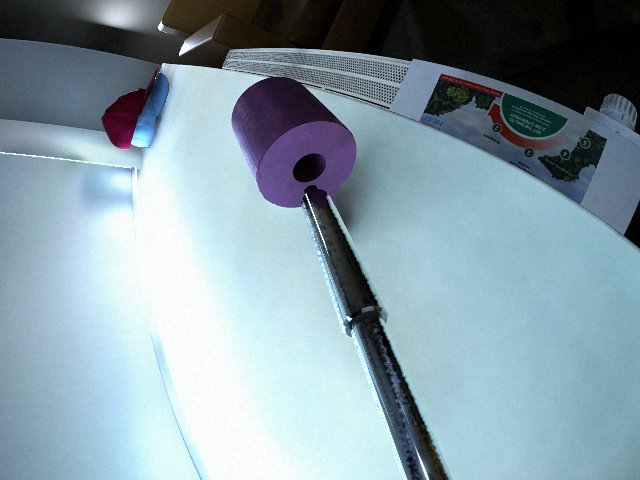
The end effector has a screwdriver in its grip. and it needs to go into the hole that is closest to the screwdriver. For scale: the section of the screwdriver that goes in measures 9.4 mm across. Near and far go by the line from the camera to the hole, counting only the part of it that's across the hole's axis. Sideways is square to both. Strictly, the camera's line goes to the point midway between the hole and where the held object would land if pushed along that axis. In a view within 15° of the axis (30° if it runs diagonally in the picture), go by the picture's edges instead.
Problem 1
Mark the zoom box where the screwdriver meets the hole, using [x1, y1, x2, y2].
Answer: [240, 130, 390, 280]
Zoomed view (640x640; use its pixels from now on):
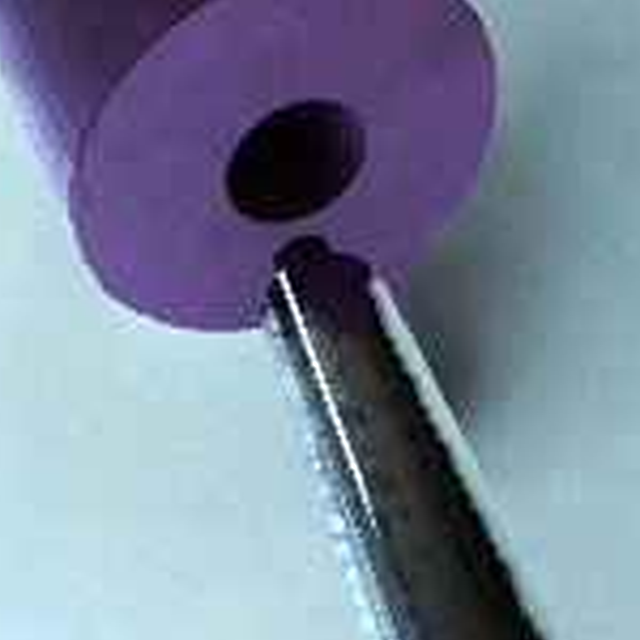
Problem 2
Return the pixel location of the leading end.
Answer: [296, 241]
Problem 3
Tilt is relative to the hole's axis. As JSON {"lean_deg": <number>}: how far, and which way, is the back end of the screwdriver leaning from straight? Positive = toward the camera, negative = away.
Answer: {"lean_deg": 21}
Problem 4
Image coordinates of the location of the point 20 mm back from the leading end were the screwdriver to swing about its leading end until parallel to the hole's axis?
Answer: [407, 419]
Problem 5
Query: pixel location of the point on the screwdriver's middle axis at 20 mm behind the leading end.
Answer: [350, 369]
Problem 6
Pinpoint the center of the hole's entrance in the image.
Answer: [297, 163]
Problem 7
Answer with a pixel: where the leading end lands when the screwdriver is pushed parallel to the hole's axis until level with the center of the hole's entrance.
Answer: [251, 171]
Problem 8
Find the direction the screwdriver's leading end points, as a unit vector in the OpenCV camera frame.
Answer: [-0.21, -0.58, 0.78]
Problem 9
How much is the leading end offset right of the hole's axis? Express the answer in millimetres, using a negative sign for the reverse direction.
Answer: -4
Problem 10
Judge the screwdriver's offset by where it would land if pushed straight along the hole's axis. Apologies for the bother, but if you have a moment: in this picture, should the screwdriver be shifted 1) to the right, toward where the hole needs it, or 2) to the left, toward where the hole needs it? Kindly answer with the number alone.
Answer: 1
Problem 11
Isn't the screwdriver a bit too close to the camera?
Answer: Yes
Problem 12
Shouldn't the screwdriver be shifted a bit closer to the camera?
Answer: No
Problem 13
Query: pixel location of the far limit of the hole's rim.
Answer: [325, 207]
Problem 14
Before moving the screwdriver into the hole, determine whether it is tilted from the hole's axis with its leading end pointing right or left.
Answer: right
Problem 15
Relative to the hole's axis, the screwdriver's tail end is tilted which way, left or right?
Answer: left
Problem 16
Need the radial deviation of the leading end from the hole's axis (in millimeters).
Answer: 4
